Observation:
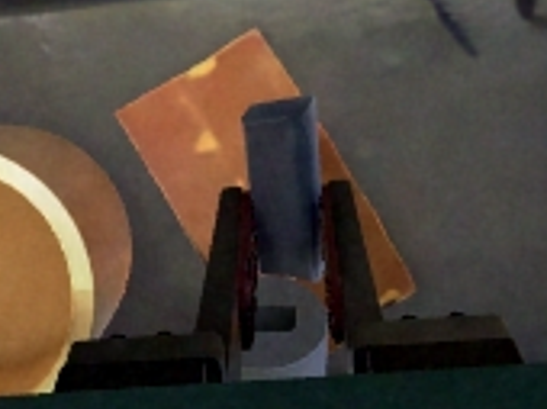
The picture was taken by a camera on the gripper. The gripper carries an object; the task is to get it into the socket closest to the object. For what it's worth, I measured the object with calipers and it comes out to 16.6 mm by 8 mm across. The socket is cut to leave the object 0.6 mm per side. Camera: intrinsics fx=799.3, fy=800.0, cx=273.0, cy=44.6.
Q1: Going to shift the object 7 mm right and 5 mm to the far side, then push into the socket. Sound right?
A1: No. That move goes the wrong way. Swing the object's back end 4.6 degrees right, pivoting on its leading end. Roll it 19.0 degrees counterclockwise, as seen from its back end. Move the object 7 mm left and 5 mm to the far side. Then guide it straight in.
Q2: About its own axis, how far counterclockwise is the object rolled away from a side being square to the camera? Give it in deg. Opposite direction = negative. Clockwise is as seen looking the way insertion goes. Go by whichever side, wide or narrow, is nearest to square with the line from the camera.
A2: -21.3
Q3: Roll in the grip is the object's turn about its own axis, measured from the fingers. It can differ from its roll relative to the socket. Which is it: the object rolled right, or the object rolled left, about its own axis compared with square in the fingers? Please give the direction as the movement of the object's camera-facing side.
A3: left
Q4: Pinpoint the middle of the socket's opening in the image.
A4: (264, 318)
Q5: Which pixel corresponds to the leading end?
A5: (290, 271)
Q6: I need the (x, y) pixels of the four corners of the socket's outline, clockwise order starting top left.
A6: (232, 306), (296, 306), (297, 331), (231, 331)
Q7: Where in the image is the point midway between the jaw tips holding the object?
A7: (287, 215)
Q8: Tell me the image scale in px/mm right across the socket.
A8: 3.6
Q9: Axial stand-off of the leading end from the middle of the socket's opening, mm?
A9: 21 mm
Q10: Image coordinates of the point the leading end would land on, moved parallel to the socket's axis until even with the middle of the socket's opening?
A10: (289, 331)
